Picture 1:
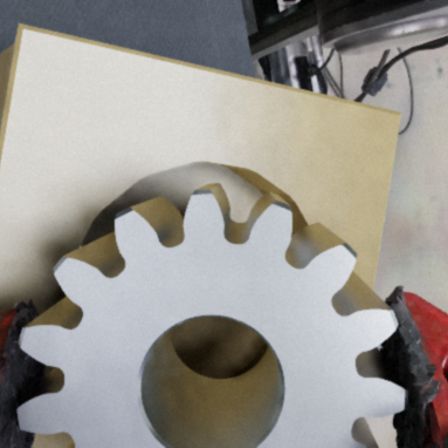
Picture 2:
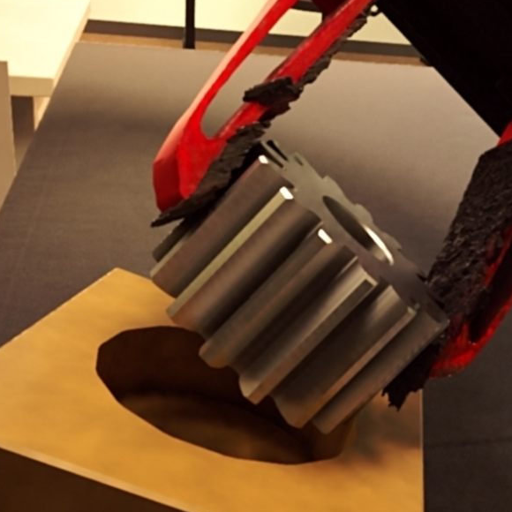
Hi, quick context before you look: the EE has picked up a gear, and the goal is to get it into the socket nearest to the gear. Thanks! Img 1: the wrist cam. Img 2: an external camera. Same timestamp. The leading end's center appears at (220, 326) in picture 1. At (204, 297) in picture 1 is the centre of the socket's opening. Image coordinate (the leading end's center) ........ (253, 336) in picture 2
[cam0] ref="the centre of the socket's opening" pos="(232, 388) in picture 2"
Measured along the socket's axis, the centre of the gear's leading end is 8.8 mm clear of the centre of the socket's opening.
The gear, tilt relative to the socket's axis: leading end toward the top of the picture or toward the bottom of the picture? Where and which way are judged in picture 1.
Down
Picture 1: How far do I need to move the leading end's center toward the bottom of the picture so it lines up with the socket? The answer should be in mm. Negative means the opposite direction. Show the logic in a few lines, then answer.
Leading end at (220, 326), socket at (204, 297)
Gap along the axis ≈ 8.8 mm
Pushed straight in, it lands at (202, 311)
Its miss has a component of 13.0 px toward the bottom of the picture
Scale that way ≈ 6.11 px/mm
Offset = 13.0 / 6.11 = 2.1 mm
Answer: -2.1
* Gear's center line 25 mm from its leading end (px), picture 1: (211, 388)
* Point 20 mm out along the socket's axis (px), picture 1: (252, 335)
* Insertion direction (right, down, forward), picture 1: [-0.39, -0.05, 0.92]
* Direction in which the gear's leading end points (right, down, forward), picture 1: [-0.01, 0.00, 1.00]
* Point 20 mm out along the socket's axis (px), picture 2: (273, 279)
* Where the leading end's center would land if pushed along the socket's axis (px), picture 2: (235, 383)
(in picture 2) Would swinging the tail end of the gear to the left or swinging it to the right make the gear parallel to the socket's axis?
Left
